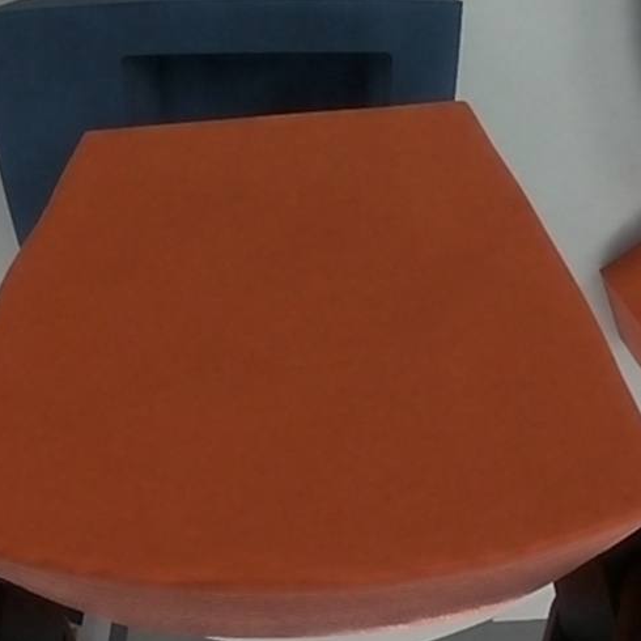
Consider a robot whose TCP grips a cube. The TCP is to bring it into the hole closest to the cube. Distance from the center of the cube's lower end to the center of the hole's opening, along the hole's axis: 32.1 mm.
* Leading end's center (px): (290, 262)
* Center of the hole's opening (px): (258, 184)
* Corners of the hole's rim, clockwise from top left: (119, 55), (393, 52), (375, 286), (152, 287)
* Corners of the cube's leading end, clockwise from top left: (83, 129), (467, 97), (434, 342), (173, 361)
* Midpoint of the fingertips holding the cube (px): (285, 309)
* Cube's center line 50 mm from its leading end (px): (299, 539)
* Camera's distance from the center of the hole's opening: 12.4 cm
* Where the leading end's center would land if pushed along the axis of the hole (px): (288, 181)
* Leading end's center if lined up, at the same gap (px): (250, 265)
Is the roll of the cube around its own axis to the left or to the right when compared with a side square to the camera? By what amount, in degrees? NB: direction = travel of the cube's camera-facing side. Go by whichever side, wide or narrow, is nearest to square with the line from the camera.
Left, 4 deg
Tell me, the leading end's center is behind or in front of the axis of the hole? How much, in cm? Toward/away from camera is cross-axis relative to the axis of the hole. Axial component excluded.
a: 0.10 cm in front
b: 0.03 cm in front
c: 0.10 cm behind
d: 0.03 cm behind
a
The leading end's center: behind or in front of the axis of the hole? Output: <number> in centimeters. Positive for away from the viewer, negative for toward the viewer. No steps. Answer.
-0.10
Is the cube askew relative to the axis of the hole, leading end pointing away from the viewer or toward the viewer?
Toward
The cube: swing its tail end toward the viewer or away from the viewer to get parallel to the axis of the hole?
Toward
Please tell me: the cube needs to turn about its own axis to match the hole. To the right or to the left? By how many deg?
Right, 5 deg
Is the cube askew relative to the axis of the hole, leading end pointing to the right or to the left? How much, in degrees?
Left, 1 deg
